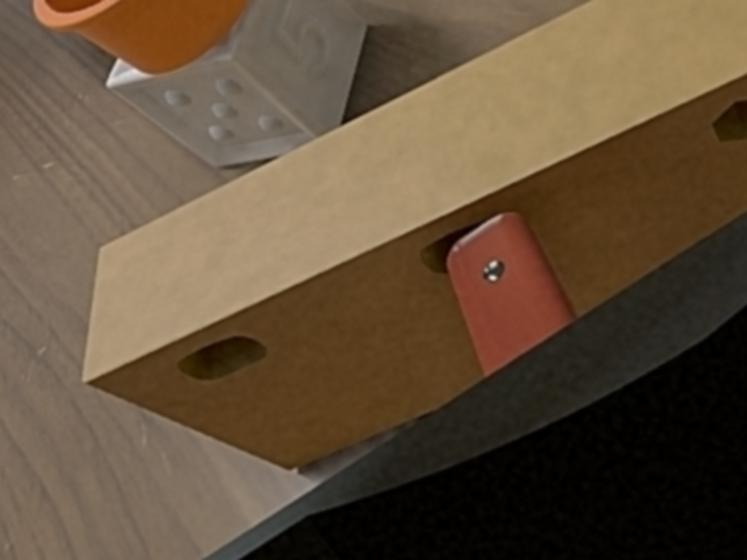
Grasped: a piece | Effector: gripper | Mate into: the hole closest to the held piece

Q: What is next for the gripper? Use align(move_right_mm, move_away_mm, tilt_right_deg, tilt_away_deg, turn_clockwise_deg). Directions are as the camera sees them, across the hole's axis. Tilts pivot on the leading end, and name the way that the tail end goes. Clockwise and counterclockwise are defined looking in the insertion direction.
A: align(-4.4, 7.0, -6, 14, 0)
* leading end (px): x=487, y=237
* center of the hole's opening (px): x=465, y=247
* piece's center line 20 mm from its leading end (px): x=520, y=314
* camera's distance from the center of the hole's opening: 16.7 cm
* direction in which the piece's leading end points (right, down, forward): [-0.28, -0.50, 0.82]
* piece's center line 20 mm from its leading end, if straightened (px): x=510, y=334
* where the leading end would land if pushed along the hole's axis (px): x=483, y=221
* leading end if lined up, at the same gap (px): x=469, y=263
